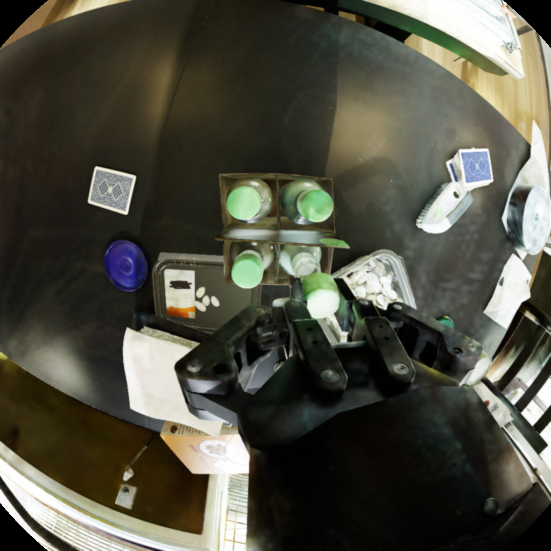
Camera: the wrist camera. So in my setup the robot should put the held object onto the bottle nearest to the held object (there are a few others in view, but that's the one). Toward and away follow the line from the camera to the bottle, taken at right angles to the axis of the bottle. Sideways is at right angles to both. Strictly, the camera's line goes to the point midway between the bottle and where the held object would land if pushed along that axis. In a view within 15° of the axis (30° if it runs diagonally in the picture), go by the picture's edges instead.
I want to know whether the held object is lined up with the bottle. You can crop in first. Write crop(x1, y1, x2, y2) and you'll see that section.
crop(270, 220, 370, 320)
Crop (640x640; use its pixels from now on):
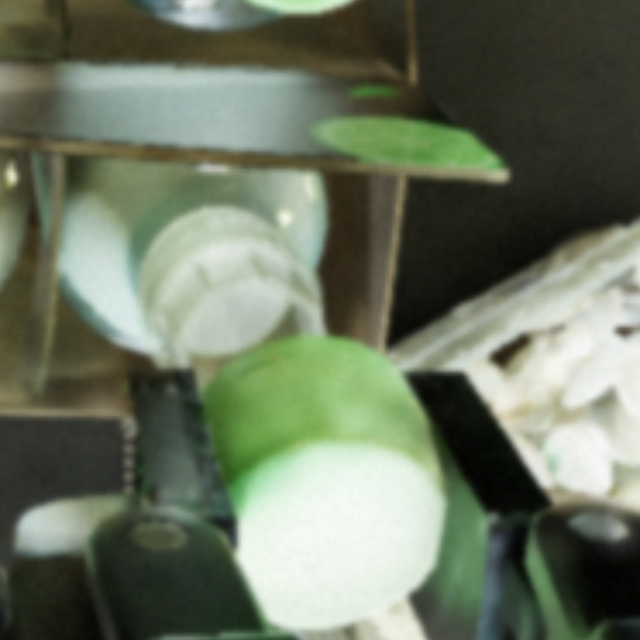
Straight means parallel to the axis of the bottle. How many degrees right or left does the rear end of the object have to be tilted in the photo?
7° right.
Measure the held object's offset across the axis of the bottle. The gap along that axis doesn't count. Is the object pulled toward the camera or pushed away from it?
pulled
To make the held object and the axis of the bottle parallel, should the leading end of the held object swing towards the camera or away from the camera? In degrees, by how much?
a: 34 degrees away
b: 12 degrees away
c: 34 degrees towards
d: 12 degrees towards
b
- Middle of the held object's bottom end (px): (301, 433)
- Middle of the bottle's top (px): (252, 352)
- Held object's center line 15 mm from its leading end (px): (324, 522)
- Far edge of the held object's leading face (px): (344, 513)
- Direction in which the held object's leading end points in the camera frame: [-0.02, -0.55, 0.84]
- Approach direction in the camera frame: [-0.04, -0.33, 0.94]
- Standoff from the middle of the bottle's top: 34 mm
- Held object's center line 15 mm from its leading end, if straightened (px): (331, 491)
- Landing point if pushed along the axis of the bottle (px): (249, 330)
